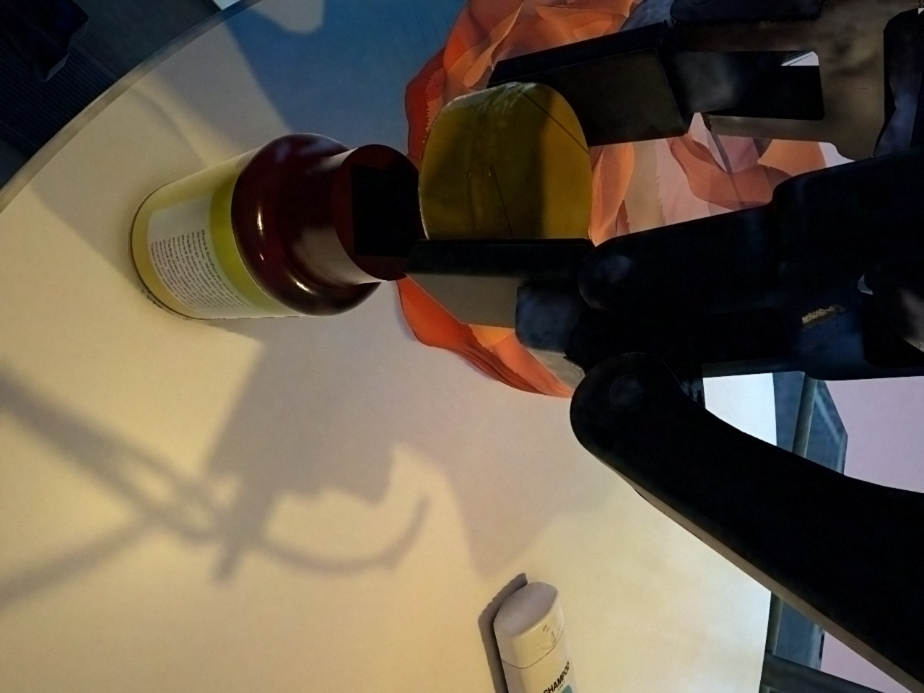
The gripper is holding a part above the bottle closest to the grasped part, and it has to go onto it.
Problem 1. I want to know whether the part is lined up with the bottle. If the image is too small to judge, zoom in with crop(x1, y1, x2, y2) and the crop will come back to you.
crop(220, 50, 550, 380)
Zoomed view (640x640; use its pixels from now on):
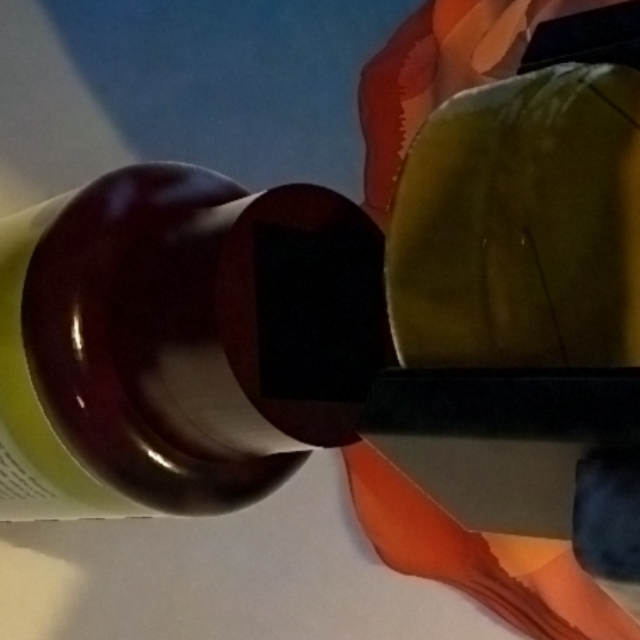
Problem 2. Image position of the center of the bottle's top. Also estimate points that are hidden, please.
[324, 318]
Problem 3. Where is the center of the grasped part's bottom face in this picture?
[509, 282]
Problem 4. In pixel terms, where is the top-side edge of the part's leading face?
[488, 85]
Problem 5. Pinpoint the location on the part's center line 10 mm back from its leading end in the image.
[586, 277]
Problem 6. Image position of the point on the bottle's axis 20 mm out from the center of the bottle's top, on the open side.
[438, 294]
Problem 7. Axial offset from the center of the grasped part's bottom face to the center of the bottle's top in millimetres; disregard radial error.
30.1 mm
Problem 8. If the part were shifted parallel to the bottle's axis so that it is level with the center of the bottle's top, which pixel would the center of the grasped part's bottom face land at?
[327, 319]
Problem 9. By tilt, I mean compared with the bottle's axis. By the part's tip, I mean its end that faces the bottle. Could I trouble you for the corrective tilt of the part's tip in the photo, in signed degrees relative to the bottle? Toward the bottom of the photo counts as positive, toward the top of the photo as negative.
+5°
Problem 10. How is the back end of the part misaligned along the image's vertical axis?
Tilted down
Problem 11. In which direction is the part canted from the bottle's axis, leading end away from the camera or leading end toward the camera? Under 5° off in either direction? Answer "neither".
neither
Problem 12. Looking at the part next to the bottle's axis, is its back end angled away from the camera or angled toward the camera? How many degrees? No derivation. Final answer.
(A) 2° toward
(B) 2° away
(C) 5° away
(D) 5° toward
B
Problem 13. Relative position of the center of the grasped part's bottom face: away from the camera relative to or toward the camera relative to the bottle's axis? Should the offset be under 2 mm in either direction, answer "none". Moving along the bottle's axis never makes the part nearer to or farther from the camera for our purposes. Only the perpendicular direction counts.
none
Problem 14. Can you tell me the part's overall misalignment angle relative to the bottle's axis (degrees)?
6
